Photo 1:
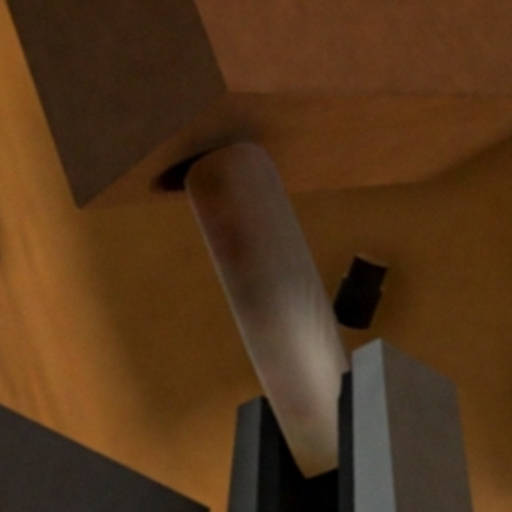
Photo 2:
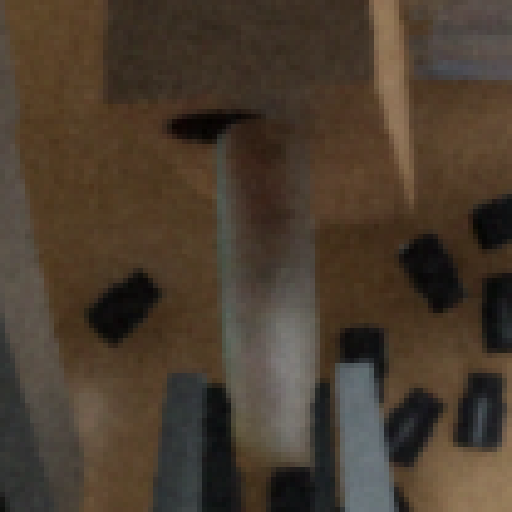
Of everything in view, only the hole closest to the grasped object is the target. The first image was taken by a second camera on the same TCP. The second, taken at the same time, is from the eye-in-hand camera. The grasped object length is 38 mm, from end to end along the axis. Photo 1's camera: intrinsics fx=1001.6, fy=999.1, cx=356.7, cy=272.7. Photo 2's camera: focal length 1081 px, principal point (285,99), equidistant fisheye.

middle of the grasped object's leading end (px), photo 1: (222,158)
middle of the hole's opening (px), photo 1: (203,169)
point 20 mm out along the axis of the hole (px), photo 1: (259,321)
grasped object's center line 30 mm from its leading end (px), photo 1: (316,397)
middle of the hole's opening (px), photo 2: (219,128)
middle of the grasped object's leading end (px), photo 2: (261,129)
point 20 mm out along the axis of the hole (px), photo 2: (222,298)
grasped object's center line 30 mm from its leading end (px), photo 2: (272,394)
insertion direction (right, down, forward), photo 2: [-0.04, -0.95, 0.31]
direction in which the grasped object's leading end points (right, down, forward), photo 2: [-0.04, -0.96, 0.29]
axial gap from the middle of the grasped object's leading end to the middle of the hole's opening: 0.0010 m
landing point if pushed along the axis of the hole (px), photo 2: (261,120)
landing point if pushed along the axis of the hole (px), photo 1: (219,150)
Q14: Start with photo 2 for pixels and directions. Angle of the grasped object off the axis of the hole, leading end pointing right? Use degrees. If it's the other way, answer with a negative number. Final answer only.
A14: -0.5
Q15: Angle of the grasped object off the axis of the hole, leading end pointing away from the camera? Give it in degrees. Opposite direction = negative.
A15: -1.2
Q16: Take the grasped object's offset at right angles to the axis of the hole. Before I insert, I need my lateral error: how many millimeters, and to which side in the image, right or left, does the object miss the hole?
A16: 5.0 mm, right
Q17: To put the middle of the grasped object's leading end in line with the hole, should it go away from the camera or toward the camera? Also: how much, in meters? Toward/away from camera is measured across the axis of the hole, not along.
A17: away, 0.0028 m
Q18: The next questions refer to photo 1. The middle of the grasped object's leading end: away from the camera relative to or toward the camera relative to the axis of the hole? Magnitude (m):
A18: toward, 0.0051 m
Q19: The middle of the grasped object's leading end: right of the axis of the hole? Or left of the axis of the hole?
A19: right
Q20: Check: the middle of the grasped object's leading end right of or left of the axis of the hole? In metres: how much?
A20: right, 0.0026 m
